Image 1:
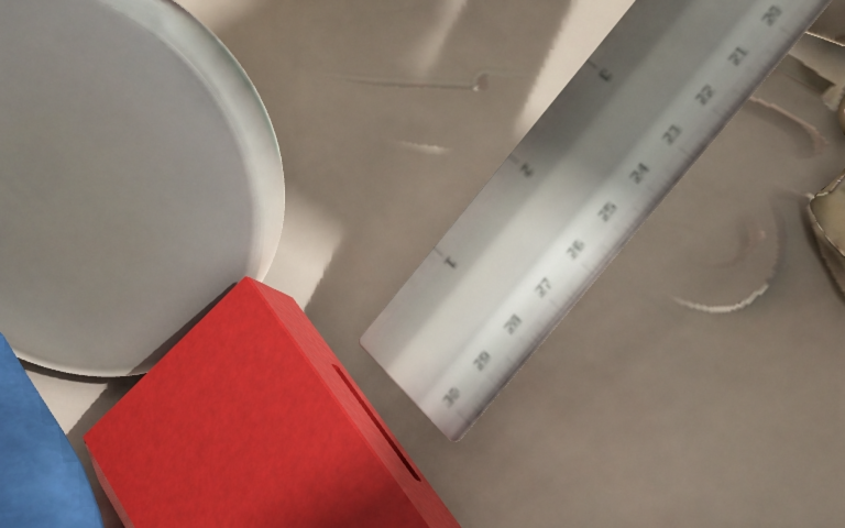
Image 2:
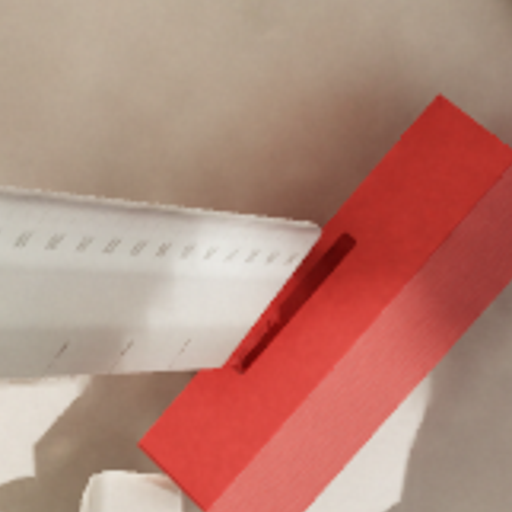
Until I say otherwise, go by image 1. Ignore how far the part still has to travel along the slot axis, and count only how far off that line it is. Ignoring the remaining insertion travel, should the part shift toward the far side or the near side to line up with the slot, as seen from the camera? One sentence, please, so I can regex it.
It should shift toward the near side.
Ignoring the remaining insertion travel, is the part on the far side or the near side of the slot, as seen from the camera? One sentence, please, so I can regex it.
It is on the far side.
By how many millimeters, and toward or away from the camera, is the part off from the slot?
2.1 mm away from the camera.
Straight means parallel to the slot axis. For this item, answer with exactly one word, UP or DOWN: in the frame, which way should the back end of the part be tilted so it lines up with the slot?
DOWN
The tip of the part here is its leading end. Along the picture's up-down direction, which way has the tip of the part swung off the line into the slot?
Downward
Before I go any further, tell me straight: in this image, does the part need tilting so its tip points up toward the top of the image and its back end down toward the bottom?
Yes
